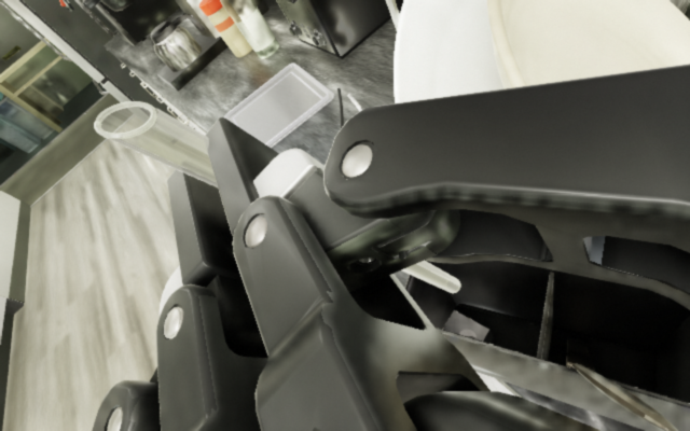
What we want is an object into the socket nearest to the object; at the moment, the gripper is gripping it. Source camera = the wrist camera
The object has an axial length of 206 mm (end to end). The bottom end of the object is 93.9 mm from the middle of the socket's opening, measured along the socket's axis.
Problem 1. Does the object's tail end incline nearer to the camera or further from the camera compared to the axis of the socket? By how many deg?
Nearer, 8.3 degrees
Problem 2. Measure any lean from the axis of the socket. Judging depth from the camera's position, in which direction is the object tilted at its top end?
Toward the camera's position
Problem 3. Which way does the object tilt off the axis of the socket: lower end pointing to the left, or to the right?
Right
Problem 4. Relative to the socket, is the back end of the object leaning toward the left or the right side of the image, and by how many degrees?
Toward the left side, 12.6 degrees
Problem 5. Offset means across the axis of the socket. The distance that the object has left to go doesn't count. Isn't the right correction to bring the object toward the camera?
Yes
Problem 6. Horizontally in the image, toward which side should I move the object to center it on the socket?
The left.
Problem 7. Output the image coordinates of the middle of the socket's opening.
[467, 337]
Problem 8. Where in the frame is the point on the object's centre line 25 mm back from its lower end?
[439, 278]
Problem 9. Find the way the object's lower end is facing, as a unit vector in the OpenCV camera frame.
[0.57, 0.32, 0.76]
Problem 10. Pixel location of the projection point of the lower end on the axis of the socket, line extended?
[442, 296]
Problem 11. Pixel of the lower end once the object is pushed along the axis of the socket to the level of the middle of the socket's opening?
[475, 329]
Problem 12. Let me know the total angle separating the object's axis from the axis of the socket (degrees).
15.0 degrees
